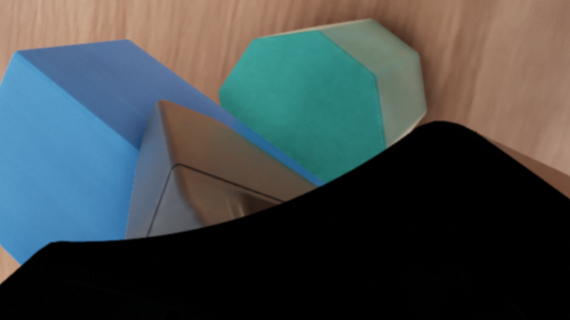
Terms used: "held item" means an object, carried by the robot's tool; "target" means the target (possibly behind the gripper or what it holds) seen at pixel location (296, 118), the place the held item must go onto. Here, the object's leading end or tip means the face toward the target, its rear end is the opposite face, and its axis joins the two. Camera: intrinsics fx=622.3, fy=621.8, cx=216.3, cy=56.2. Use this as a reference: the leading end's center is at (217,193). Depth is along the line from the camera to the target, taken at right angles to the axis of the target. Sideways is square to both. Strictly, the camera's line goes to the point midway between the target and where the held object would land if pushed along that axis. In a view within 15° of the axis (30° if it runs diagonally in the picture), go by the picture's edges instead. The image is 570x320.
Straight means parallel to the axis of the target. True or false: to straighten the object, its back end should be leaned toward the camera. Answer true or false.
false
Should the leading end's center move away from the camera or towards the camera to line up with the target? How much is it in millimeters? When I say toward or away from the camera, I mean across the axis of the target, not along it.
Towards, 9 mm
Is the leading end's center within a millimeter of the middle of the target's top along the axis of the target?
No
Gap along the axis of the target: 24 mm
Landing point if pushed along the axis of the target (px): (273,158)
